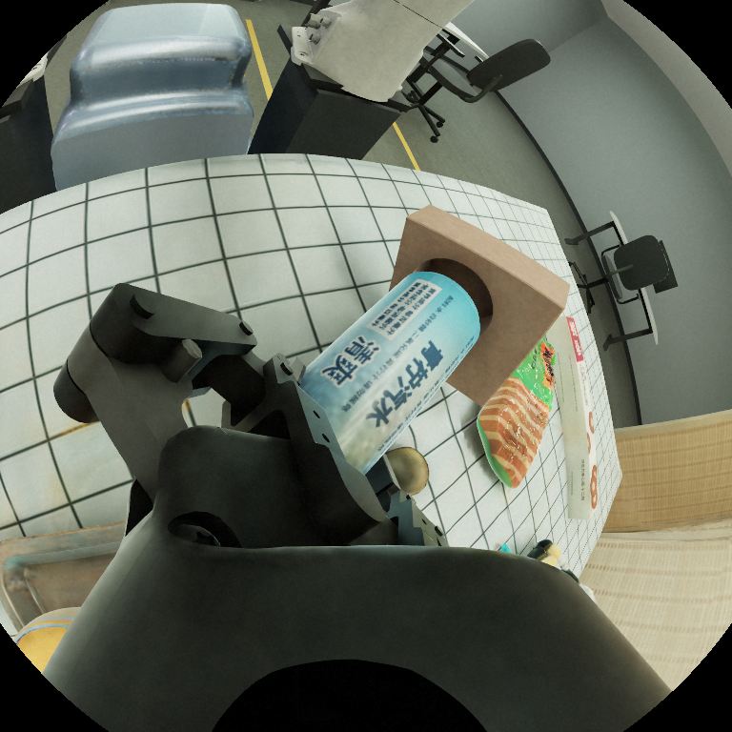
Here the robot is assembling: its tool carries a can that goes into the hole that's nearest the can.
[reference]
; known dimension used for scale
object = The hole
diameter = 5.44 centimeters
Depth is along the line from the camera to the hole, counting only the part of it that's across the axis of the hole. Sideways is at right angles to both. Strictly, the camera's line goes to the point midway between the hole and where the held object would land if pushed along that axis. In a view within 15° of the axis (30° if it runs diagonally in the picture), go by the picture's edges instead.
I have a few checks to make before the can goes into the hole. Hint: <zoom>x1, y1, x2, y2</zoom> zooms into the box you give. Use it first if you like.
<zoom>300, 210, 590, 500</zoom>
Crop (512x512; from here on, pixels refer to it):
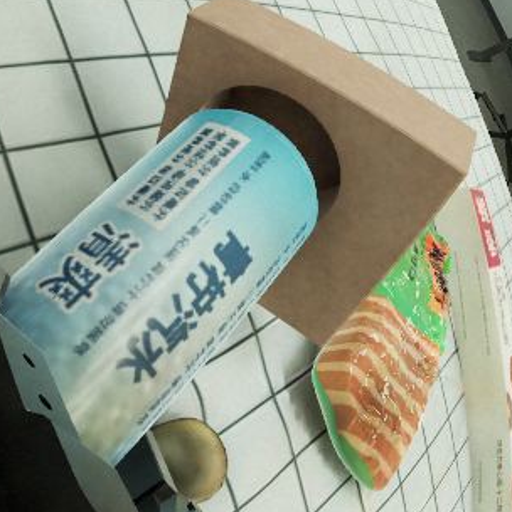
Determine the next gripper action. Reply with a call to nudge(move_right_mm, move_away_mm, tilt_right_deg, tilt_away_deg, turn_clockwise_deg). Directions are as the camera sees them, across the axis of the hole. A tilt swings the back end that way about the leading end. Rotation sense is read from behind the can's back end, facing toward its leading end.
nudge(0.3, 0.6, 1, -12, 0)
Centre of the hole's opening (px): (263, 161)
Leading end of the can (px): (253, 171)
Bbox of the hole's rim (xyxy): [192, 85, 340, 229]
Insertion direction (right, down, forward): [0.60, -0.61, 0.52]
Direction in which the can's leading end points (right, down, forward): [0.66, -0.67, 0.33]
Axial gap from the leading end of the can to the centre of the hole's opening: 7.9 mm
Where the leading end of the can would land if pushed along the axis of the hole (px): (263, 159)
